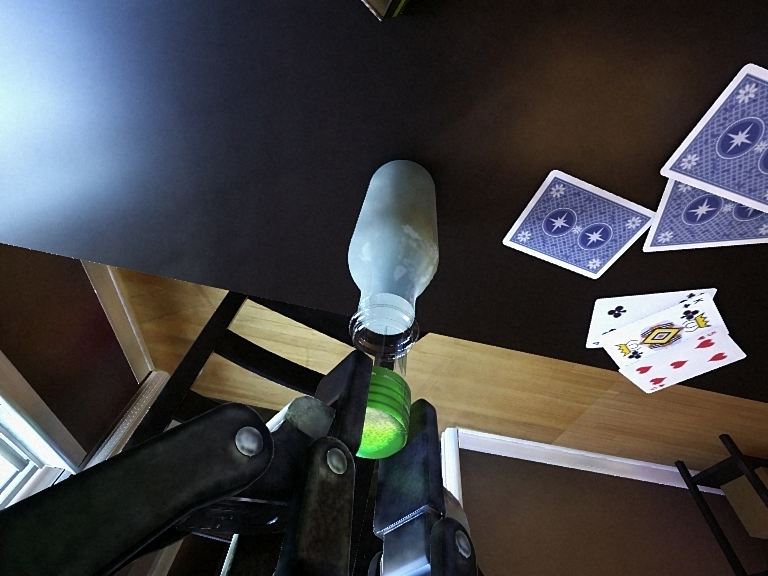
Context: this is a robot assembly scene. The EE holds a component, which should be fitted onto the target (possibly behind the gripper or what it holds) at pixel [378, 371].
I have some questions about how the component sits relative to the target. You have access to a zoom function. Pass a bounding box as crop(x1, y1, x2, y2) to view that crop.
crop(320, 330, 460, 470)
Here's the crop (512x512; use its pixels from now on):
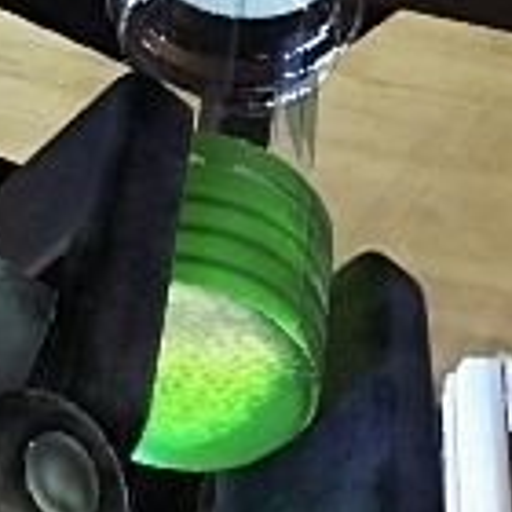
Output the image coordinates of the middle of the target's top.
(214, 151)
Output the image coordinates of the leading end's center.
(201, 226)
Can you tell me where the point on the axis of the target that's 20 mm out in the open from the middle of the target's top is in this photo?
(190, 335)
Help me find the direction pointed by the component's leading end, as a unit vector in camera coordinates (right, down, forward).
[0.12, -0.51, 0.85]
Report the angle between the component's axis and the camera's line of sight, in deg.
49°
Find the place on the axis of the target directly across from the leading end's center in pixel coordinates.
(204, 221)
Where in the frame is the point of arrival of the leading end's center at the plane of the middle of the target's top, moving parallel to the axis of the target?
(210, 156)
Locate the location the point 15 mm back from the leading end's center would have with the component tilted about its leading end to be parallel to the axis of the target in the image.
(181, 375)
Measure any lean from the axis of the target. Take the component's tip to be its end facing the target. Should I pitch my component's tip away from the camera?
No.
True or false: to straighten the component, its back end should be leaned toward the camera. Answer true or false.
false
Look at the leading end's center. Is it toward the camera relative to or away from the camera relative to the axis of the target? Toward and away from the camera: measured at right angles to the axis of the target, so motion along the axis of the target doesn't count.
Away
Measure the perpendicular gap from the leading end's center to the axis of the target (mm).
1 mm
